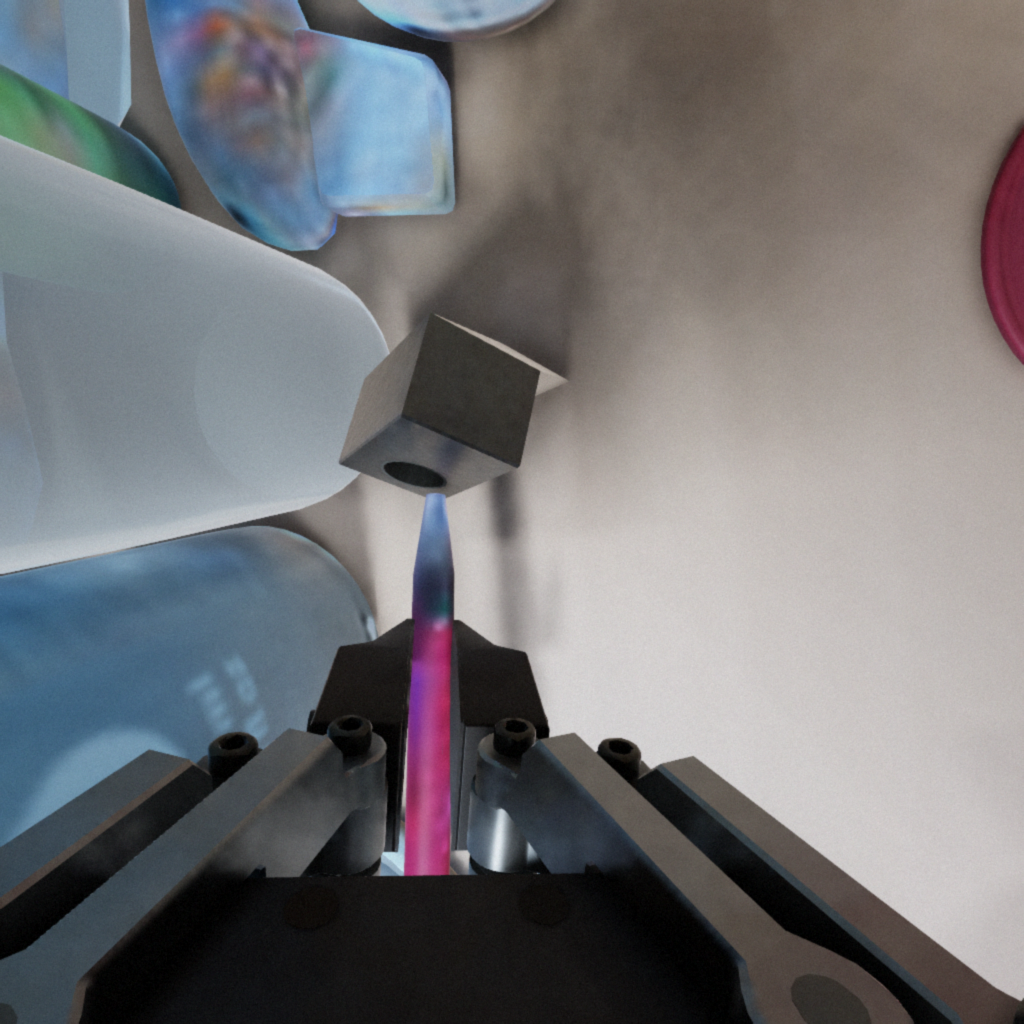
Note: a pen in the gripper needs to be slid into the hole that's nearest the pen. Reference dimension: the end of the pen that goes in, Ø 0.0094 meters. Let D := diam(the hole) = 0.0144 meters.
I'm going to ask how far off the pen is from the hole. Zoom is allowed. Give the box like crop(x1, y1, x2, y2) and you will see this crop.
crop(340, 460, 580, 700)
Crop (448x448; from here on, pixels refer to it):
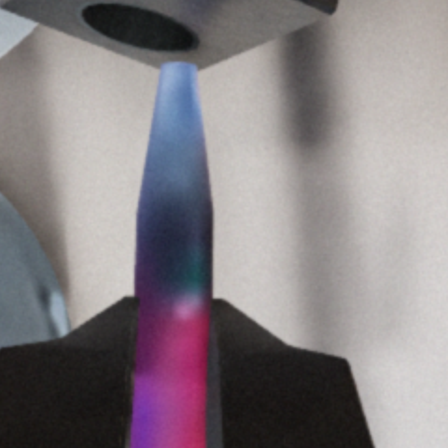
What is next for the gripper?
Tilt the pen's tail end 13 degrees to the left and 10 degrees nearer to the camera, pivoting on its leading end. Move the pen 6.1 mm to the left. Then slide it straight in.
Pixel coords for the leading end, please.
[178, 64]
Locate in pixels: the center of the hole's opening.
[137, 28]
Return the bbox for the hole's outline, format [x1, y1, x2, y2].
[81, 3, 193, 51]
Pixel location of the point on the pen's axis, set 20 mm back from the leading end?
[174, 225]
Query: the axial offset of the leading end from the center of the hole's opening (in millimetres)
3.9 mm
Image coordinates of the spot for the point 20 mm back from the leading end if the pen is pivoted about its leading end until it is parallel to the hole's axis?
[139, 218]
